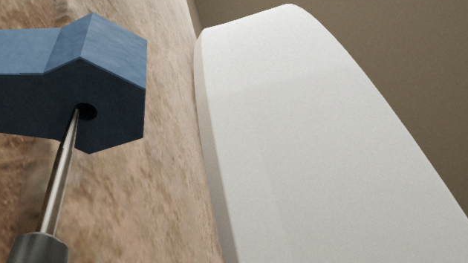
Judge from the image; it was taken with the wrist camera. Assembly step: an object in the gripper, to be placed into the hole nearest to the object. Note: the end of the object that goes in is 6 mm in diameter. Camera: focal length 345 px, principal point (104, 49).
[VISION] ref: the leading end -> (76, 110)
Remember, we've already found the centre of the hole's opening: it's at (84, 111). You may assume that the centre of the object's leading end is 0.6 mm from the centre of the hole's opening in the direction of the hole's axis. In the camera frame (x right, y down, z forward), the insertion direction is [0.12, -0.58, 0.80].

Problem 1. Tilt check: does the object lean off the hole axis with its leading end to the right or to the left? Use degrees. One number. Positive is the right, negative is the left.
0

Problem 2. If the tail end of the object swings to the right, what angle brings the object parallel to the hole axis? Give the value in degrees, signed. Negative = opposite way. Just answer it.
0

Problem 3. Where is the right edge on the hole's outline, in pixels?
(97, 114)

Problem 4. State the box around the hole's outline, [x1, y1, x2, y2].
[72, 102, 97, 120]

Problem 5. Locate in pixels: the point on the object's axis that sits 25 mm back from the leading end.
(62, 163)

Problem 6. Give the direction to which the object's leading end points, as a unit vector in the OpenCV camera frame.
[0.12, -0.60, 0.79]

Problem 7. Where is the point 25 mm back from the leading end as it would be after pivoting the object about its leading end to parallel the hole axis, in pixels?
(62, 162)

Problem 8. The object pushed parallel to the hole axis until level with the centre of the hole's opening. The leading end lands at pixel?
(76, 109)
